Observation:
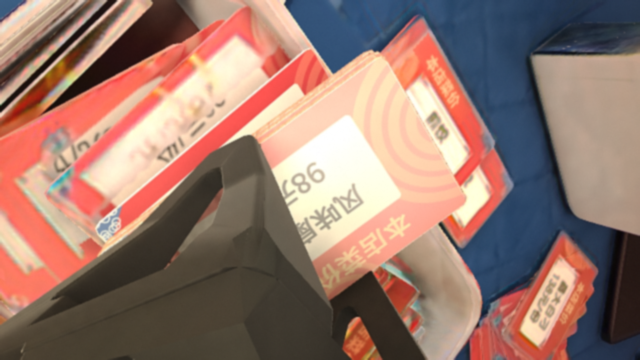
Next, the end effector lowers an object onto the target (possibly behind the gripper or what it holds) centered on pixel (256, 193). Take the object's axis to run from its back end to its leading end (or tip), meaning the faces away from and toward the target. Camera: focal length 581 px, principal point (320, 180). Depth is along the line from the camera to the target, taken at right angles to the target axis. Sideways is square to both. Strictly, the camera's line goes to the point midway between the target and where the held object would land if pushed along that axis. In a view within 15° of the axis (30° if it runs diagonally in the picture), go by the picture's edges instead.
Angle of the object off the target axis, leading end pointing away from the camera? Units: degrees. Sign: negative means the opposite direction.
6
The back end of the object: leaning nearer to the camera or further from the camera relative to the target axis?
Nearer
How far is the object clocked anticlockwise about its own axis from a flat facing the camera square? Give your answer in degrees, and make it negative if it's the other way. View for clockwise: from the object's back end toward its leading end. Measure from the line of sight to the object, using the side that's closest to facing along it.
10
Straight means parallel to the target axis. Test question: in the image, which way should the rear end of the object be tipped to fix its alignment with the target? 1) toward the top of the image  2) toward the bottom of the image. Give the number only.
1
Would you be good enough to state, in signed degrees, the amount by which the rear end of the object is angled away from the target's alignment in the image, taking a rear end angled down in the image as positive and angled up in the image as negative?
+17°
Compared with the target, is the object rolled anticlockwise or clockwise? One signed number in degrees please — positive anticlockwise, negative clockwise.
2
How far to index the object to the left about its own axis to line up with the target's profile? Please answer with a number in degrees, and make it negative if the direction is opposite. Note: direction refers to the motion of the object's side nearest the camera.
-2
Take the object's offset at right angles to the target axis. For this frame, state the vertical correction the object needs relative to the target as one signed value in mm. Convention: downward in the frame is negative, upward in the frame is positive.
+1.0 mm
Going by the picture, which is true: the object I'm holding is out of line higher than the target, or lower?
lower
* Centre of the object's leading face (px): (291, 215)
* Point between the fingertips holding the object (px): (296, 214)
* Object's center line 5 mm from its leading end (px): (296, 224)
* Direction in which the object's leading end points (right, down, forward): [-0.28, -0.41, 0.87]
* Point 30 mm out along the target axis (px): (301, 217)
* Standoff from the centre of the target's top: 24.1 mm
